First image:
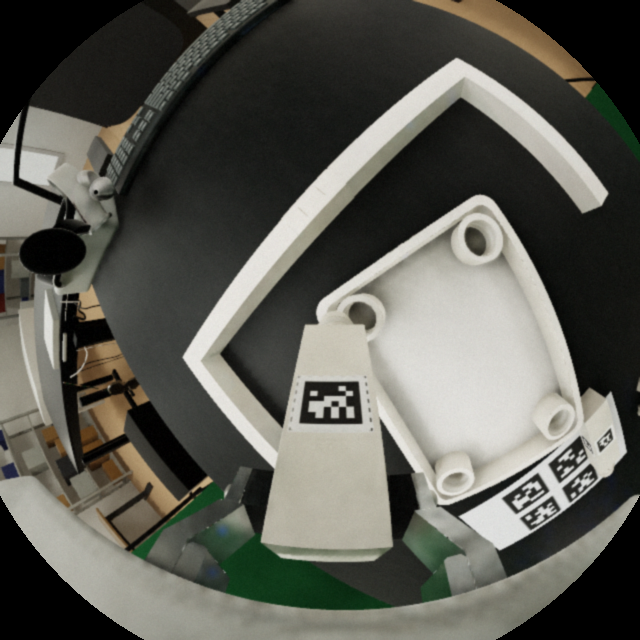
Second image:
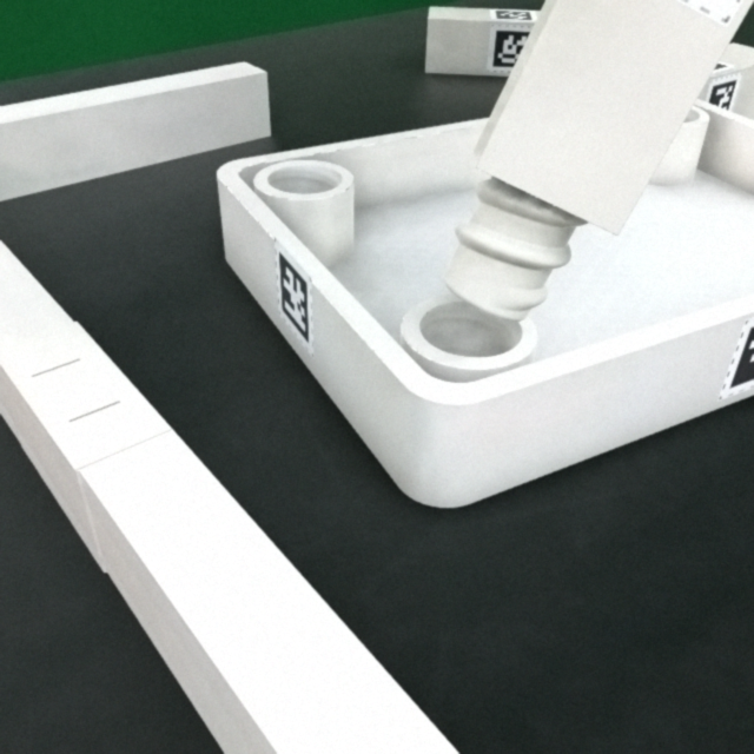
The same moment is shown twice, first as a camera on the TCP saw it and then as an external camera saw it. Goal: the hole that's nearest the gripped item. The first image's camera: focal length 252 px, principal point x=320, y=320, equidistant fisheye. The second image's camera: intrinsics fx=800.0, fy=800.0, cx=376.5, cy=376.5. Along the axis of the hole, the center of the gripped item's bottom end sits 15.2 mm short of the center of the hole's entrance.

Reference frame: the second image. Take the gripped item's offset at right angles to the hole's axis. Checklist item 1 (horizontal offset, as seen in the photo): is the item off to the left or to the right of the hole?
Right

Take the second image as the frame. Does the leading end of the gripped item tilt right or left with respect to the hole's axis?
left

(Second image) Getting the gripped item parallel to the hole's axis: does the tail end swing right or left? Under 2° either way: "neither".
left

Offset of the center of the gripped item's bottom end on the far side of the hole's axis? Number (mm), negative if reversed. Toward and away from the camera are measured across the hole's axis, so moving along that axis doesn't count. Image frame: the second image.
-12.0

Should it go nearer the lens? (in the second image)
No

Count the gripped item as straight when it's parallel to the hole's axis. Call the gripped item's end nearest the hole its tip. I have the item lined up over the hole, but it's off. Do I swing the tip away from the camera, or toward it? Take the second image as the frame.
Away from the camera.

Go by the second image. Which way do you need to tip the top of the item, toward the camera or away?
toward

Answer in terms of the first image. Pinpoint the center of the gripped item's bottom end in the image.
x=335, y=324

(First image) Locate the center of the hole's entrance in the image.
x=358, y=319

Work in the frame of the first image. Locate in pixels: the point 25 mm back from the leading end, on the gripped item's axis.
x=334, y=347

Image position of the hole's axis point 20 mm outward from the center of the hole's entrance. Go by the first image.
x=352, y=324

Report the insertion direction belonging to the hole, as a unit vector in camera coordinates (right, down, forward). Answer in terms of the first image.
[0.32, -0.13, 0.94]

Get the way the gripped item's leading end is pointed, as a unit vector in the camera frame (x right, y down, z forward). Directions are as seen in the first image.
[0.06, -0.48, 0.87]

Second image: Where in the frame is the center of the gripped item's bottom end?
x=482, y=300

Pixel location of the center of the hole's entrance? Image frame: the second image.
x=470, y=328

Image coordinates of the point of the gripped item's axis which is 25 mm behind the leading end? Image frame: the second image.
x=538, y=193

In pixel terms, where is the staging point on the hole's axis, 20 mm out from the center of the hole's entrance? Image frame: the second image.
x=478, y=253

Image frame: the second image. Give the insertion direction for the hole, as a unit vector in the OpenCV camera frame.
[-0.02, 0.80, 0.60]

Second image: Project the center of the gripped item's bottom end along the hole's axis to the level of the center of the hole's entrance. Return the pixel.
x=476, y=357

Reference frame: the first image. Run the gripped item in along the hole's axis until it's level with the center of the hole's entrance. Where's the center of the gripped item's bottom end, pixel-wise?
x=341, y=321
